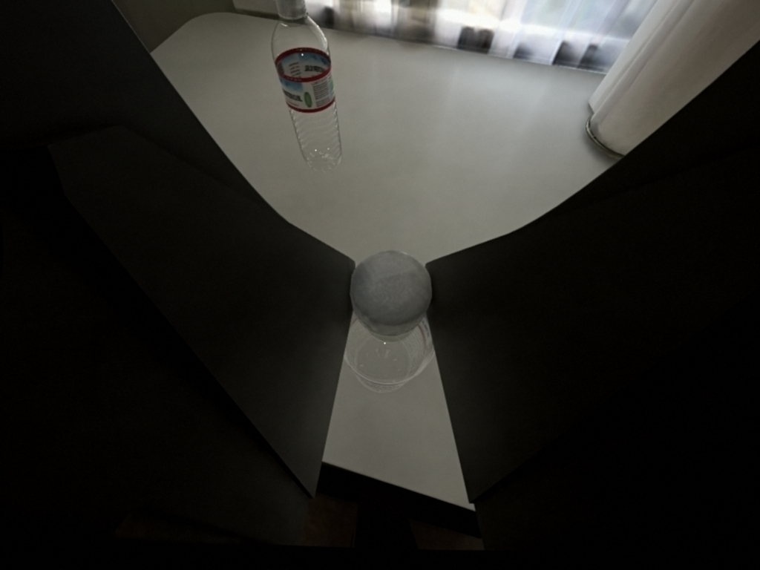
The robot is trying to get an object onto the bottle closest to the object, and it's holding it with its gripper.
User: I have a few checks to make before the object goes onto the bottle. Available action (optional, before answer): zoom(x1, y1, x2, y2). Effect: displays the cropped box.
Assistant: zoom(290, 250, 440, 400)
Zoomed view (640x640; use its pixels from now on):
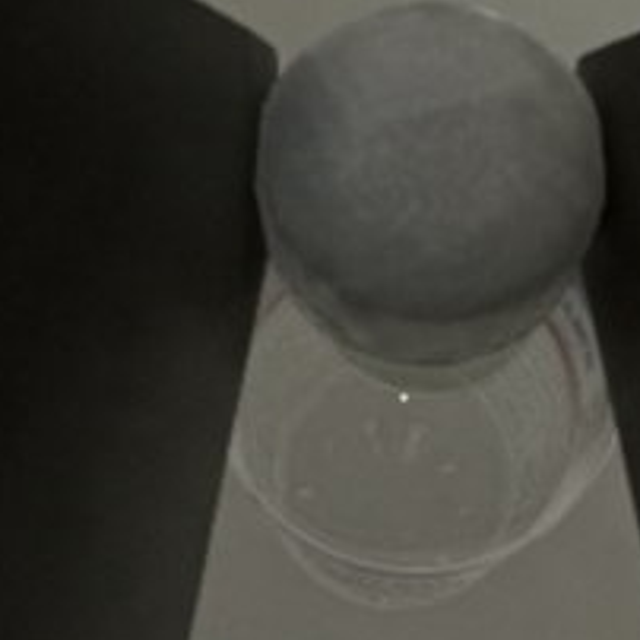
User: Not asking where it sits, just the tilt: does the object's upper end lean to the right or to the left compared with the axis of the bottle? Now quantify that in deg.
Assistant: 0°
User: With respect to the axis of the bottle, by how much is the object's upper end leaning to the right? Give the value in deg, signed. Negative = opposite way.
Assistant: 0
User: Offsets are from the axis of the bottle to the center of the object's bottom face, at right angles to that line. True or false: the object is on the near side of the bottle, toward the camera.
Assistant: True
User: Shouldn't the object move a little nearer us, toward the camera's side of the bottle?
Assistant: No
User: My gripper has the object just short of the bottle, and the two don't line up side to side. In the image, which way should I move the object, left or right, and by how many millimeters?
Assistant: Right, 1.4 mm
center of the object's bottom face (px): (423, 213)
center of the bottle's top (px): (429, 270)
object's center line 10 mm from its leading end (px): (428, 171)
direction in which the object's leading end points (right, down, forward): [-0.01, 0.40, 0.92]
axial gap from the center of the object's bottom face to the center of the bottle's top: 38.3 mm
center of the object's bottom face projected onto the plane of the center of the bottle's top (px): (408, 329)
